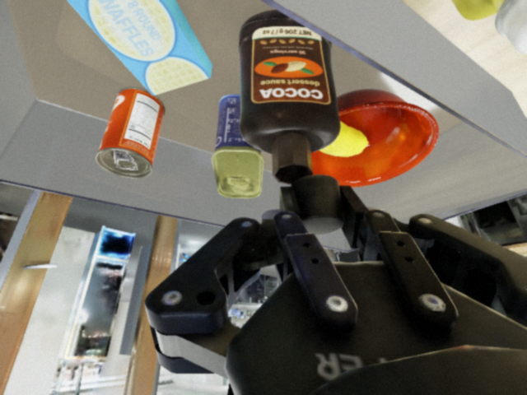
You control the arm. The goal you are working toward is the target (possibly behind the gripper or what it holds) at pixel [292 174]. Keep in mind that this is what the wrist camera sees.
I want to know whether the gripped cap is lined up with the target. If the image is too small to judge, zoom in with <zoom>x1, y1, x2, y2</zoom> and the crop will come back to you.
<zoom>240, 110, 380, 250</zoom>
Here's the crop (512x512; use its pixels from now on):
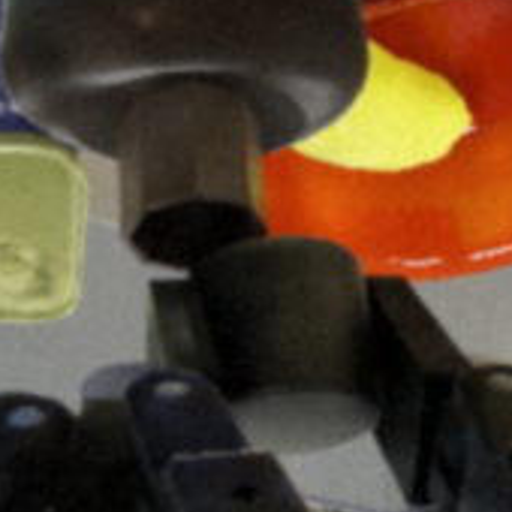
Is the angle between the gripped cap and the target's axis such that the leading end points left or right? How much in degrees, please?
1 degree left
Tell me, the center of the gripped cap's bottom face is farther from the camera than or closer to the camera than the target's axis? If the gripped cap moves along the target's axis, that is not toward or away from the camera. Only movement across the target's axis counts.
farther
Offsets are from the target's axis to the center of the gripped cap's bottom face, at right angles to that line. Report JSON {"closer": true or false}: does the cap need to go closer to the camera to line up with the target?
{"closer": true}
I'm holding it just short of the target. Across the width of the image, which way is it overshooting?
To the right.
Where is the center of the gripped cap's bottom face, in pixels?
(271, 281)
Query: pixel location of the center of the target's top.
(194, 236)
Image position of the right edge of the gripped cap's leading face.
(363, 273)
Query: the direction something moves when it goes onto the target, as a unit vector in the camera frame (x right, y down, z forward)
[0.00, -0.89, 0.46]
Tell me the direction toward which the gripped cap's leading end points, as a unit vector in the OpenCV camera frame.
[-0.01, -0.89, 0.46]
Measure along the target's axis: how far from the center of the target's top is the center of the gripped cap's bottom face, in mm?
7.8 mm
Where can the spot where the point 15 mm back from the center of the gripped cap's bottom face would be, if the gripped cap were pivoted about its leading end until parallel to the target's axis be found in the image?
(278, 362)
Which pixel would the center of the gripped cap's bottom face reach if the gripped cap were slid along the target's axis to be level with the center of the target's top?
(267, 242)
